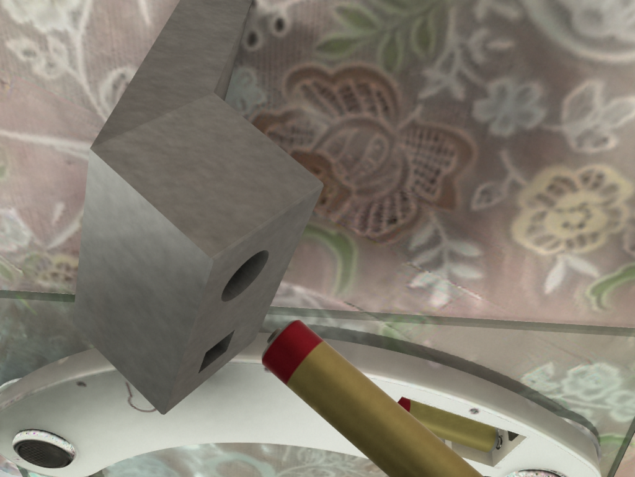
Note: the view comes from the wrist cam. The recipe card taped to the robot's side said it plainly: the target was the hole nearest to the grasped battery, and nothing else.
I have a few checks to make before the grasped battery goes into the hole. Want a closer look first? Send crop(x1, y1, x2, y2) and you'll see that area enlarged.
crop(90, 87, 480, 477)
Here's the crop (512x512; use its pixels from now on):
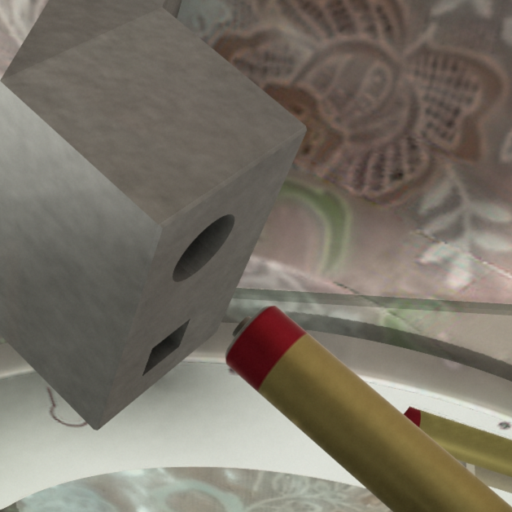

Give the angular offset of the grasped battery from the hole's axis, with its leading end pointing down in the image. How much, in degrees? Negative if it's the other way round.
+2

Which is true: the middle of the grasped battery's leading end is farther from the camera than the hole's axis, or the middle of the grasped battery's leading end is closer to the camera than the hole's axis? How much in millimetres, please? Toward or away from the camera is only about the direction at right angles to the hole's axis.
closer, 3.8 mm

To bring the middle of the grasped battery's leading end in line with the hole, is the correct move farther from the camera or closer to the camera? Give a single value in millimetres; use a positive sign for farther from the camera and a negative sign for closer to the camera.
+3.8
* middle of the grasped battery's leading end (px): (240, 325)
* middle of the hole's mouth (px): (204, 248)
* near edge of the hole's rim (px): (194, 238)
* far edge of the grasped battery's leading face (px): (246, 329)
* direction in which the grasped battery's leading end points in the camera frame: [-0.76, -0.61, 0.24]
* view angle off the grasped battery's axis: 79°
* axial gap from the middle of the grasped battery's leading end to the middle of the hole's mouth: 12.4 mm
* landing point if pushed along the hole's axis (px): (176, 266)
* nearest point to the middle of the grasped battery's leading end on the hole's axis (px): (266, 304)
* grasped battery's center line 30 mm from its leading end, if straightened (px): (409, 480)
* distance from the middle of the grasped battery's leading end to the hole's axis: 5.9 mm
